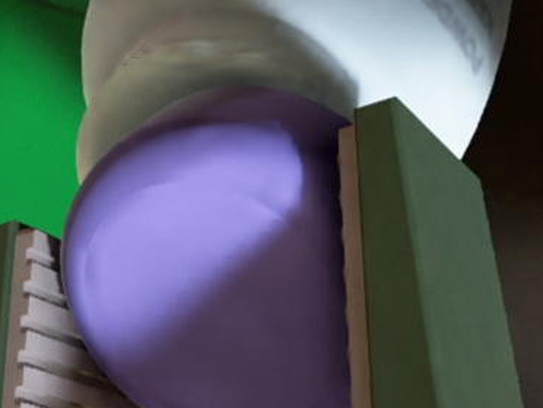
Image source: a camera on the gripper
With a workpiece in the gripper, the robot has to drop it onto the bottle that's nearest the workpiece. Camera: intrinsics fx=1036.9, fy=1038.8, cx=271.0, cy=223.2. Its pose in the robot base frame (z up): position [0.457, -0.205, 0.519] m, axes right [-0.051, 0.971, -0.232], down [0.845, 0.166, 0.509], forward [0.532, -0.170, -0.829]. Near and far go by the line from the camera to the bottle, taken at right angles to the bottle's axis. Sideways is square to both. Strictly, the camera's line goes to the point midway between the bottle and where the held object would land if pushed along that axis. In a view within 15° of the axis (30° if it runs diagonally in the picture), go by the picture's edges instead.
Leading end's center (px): (262, 246)
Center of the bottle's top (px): (210, 185)
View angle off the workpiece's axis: 33°
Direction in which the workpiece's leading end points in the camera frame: [0.34, -0.40, 0.85]
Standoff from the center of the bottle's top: 0.73 cm
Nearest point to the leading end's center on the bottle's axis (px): (194, 213)
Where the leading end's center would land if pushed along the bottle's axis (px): (276, 217)

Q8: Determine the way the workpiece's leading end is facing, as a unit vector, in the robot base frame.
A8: [0.09, 0.12, -0.99]

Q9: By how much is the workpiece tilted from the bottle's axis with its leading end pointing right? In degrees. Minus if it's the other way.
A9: 9

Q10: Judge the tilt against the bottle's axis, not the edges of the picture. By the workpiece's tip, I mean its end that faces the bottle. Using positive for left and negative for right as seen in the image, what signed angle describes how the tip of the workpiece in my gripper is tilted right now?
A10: -9°

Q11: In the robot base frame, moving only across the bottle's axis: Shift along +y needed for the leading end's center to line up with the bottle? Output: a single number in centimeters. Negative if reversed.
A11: -0.90

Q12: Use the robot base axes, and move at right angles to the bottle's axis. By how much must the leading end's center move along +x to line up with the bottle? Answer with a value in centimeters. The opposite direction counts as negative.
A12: -0.32

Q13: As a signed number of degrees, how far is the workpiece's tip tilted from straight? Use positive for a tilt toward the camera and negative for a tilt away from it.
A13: -3°

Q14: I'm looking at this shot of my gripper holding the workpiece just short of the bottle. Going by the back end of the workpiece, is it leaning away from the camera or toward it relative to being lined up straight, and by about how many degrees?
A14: Toward the camera, 3°
